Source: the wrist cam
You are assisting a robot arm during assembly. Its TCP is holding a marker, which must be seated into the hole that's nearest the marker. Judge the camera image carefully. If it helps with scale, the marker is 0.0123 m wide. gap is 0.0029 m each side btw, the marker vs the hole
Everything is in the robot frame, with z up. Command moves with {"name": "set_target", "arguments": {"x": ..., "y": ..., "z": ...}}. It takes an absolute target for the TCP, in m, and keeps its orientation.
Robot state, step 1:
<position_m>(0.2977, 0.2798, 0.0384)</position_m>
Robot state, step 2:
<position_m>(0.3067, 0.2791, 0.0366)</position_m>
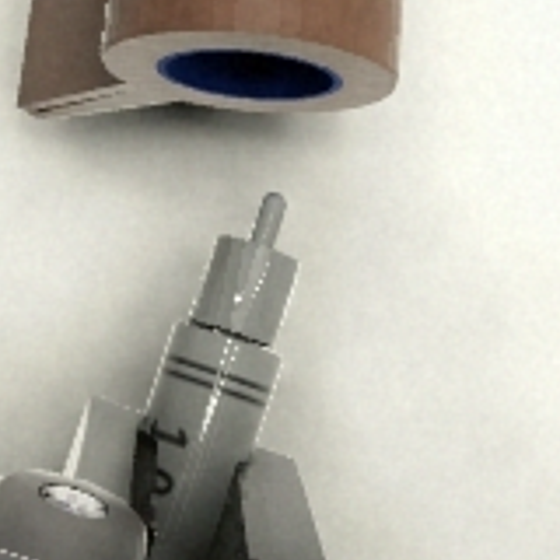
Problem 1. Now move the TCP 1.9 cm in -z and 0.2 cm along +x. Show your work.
Now at (0.3067, 0.2791, 0.0366)
Move by (0.0020, 0.0000, -0.0190)
x: 0.3067 + 0.0020 = 0.3087
y: 0.2791 + 0.0000 = 0.2791
z: 0.0366 - 0.0190 = 0.0176
=> {"name": "set_target", "arguments": {"x": 0.3087, "y": 0.2791, "z": 0.0176}}
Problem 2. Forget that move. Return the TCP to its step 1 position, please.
{"name": "set_target", "arguments": {"x": 0.2977, "y": 0.2798, "z": 0.0384}}
